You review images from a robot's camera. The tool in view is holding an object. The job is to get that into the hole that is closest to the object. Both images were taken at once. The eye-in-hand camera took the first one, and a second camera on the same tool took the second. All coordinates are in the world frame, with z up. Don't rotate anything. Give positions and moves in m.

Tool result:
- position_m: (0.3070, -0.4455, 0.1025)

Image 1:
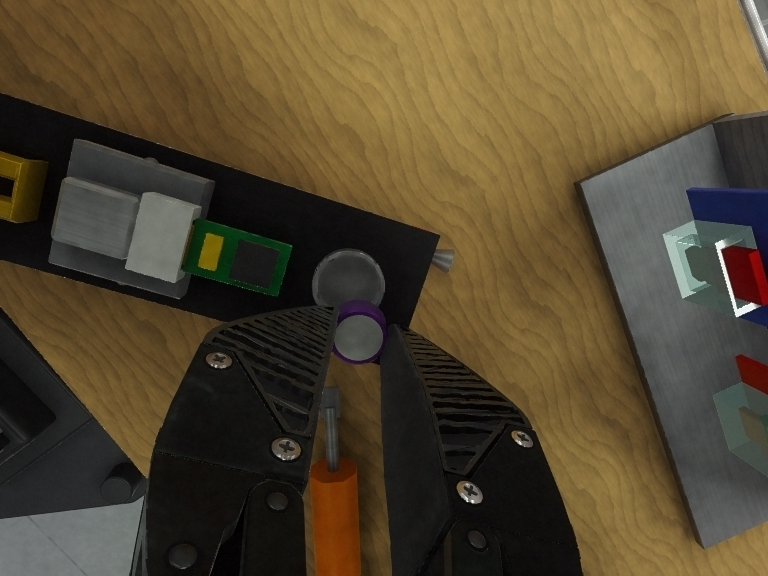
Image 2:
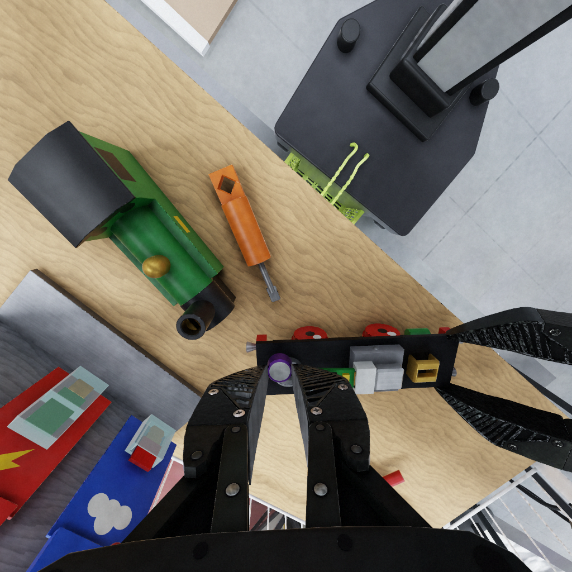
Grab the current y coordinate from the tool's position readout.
-0.4455

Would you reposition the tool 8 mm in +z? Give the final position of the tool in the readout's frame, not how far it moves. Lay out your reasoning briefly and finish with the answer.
Now at (0.3070, -0.4455, 0.1025)
Move by (0.0000, 0.0000, 0.0080)
x: 0.3070 + 0.0000 = 0.3070
y: -0.4455 + 0.0000 = -0.4455
z: 0.1025 + 0.0080 = 0.1105
So: (0.3070, -0.4455, 0.1105)
